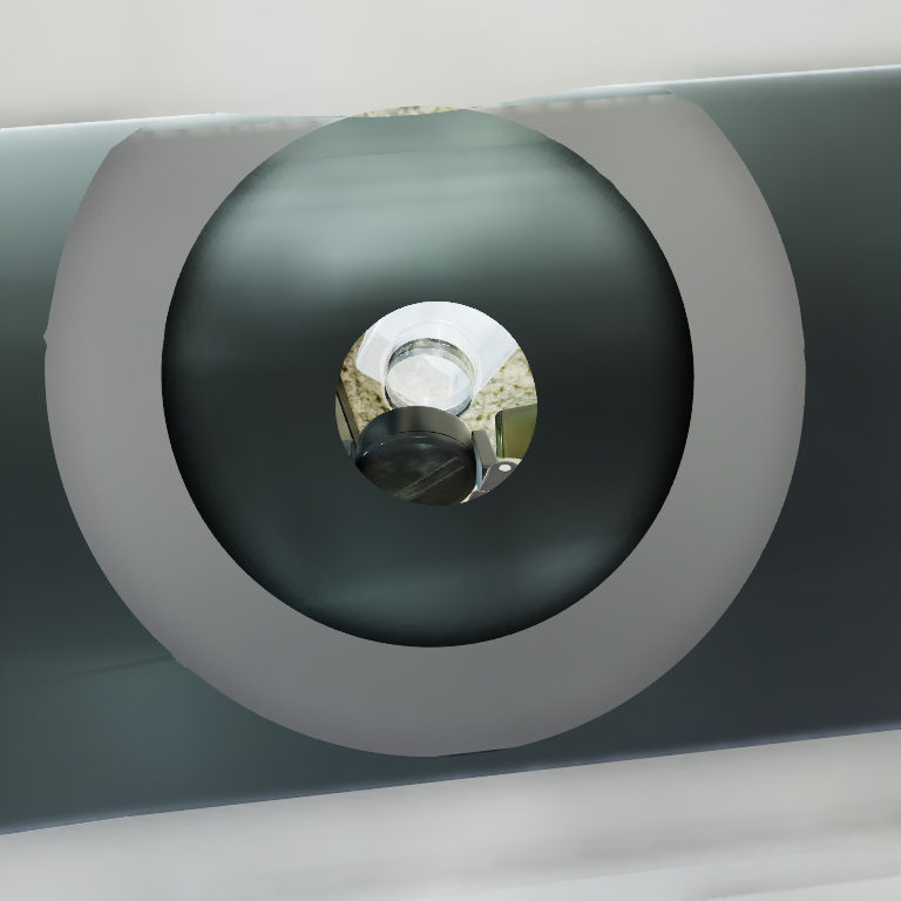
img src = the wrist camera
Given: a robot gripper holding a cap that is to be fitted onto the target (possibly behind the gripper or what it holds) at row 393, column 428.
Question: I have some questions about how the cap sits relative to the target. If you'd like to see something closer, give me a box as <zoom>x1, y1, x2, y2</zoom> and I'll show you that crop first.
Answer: <zoom>310, 330, 520, 540</zoom>
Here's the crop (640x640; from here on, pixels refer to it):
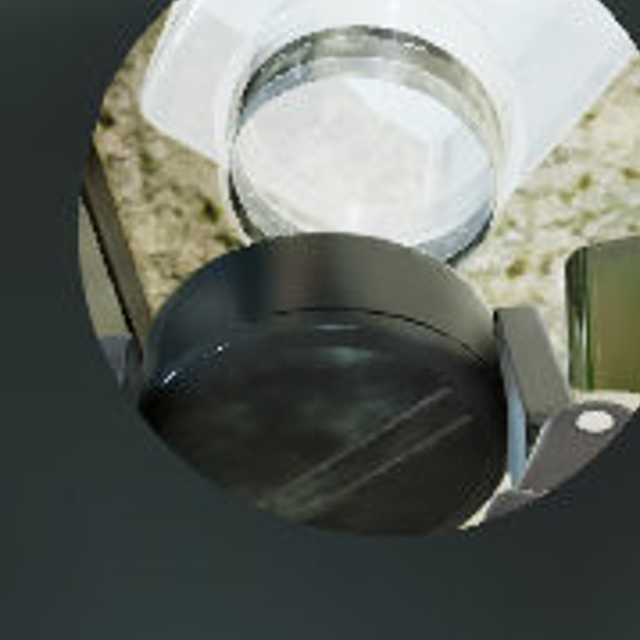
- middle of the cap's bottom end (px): (324, 365)
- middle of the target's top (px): (361, 194)
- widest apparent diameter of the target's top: 289 px
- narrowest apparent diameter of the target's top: 229 px
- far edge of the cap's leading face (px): (307, 477)
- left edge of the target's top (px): (217, 170)
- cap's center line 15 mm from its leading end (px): (326, 438)
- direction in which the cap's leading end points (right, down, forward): [-0.08, -0.72, 0.69]
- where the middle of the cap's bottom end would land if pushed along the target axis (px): (347, 224)

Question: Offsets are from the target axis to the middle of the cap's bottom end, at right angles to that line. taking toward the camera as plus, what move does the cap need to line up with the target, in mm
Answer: +7.1 mm

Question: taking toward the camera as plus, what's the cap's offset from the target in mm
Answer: -7.1 mm

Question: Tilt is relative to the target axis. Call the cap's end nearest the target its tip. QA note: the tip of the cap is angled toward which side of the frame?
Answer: Left

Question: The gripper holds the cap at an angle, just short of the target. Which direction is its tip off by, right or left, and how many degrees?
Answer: Left, 7.9 degrees
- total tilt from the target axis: 7.9°
